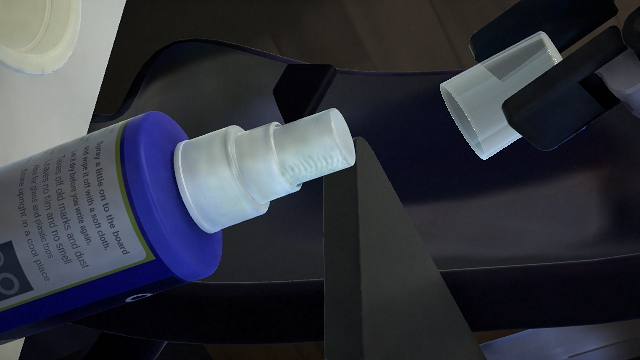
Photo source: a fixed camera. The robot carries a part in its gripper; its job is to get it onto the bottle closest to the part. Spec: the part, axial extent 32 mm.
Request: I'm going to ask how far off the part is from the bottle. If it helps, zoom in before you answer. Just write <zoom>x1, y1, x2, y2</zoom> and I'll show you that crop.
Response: <zoom>260, 0, 610, 350</zoom>
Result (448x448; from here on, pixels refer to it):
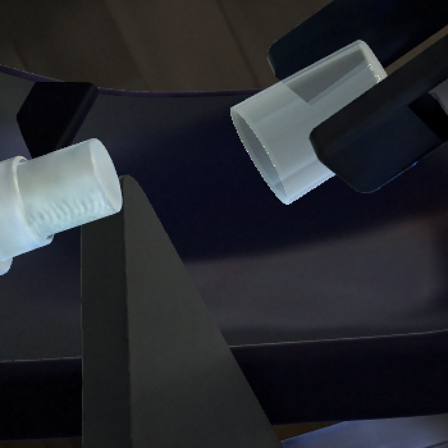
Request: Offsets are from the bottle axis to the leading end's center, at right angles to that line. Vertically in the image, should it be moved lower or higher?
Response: Higher
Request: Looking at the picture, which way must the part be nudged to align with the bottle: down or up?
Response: Up
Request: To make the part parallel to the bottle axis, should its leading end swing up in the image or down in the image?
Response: Up
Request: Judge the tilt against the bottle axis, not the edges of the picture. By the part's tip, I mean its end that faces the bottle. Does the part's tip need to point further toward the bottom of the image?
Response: No
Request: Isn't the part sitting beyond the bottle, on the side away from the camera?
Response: Yes
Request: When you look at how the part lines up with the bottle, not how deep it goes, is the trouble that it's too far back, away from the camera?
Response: Yes
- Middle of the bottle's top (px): (108, 174)
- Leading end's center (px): (259, 156)
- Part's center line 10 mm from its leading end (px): (299, 132)
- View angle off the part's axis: 81°
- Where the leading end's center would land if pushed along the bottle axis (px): (121, 204)
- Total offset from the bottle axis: 0.0077 m
